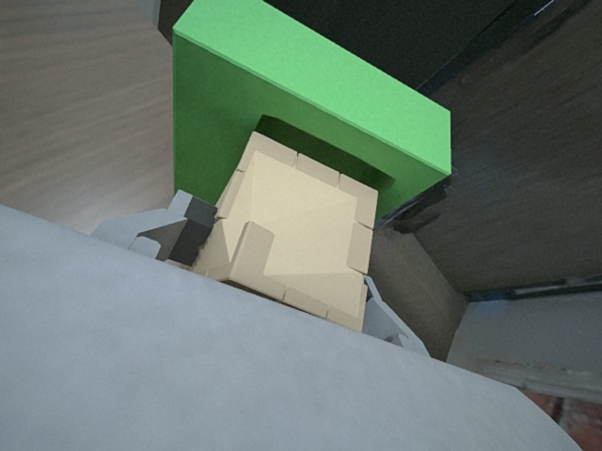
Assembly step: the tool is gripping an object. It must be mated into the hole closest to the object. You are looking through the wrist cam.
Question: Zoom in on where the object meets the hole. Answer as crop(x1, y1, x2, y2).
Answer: crop(180, 0, 540, 360)
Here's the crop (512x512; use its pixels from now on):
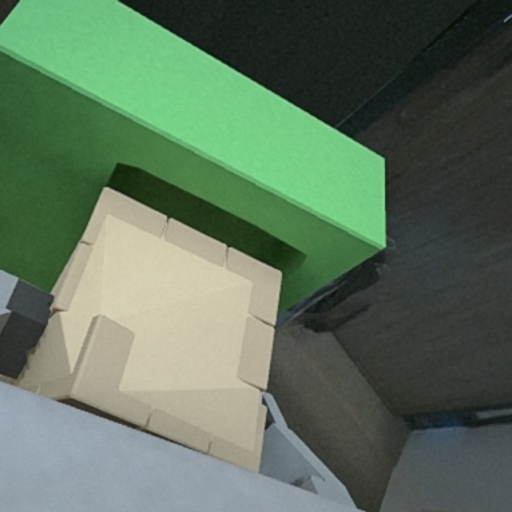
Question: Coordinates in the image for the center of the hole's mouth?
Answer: (177,263)
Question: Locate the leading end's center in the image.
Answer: (162,275)
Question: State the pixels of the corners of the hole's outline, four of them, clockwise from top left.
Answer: (113,155), (316,255), (215,329), (72,270)
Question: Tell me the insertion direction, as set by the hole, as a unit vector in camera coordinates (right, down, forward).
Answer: [0.23, -0.86, 0.46]
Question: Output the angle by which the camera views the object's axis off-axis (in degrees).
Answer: 58
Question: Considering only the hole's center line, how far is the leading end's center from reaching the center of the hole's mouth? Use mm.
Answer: 2.8 mm
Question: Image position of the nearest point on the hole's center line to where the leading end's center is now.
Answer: (175,270)
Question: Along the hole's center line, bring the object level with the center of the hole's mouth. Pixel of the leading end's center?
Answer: (164,268)
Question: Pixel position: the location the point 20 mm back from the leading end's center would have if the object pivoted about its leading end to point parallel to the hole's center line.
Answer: (146,328)
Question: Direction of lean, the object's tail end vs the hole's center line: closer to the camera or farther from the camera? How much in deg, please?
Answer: 1° farther
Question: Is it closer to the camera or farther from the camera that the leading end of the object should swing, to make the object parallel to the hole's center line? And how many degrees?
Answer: 1° farther
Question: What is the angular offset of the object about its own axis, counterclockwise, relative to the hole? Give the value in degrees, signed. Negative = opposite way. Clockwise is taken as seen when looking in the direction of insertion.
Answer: -1
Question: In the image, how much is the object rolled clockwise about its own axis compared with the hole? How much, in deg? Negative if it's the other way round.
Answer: 1
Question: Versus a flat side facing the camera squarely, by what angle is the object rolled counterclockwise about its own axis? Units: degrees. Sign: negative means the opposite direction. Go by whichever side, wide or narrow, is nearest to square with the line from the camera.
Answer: -13
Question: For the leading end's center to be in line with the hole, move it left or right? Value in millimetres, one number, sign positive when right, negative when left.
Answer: 3.6
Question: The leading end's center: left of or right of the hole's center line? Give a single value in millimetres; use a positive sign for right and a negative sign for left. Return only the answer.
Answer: -3.6
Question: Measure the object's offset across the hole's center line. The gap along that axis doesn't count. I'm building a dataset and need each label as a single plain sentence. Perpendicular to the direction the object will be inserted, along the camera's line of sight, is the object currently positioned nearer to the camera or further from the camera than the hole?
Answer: It is positioned further from the camera.
